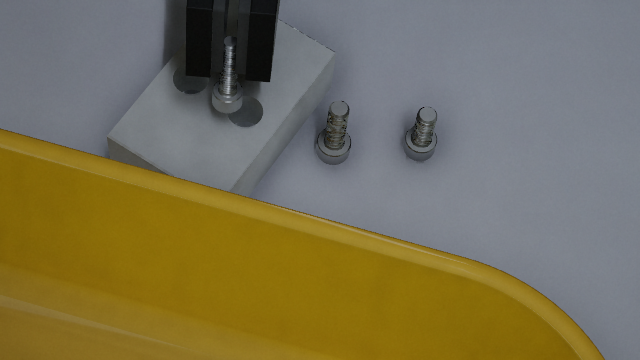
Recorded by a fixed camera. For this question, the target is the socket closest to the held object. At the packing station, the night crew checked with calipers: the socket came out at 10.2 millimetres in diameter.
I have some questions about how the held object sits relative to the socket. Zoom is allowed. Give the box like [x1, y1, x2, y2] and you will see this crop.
[150, 0, 290, 140]
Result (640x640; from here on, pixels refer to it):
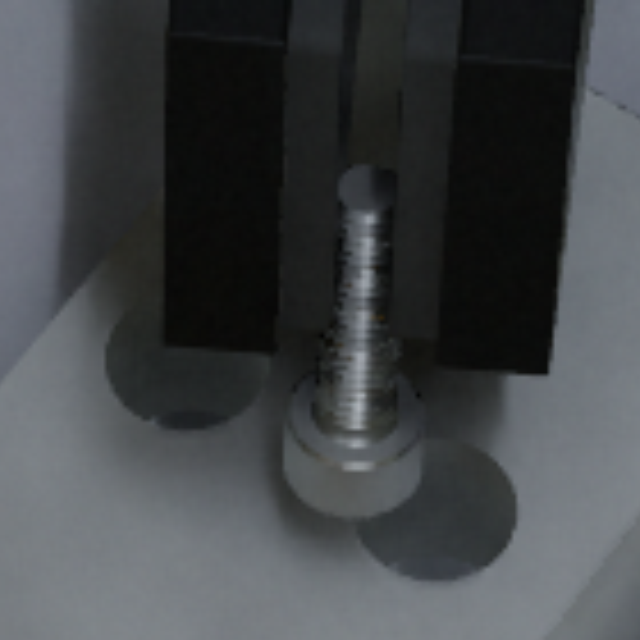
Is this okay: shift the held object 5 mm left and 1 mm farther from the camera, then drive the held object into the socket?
No. That move goes the wrong way. Swing the held object's upper end 9.0 degrees closer to the camera, pivoting on its bottom. Move the held object 5 mm right and 1 mm farther from the camera. Then slide it straight in.
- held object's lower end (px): (352, 468)
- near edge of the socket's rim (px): (433, 582)
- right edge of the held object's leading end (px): (422, 471)
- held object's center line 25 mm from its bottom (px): (367, 200)
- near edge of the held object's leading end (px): (351, 523)
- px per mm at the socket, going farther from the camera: 14.1
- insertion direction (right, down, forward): [-0.06, 0.44, 0.89]
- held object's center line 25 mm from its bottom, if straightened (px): (355, 255)
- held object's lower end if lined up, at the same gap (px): (437, 455)
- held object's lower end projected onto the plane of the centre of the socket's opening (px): (351, 522)
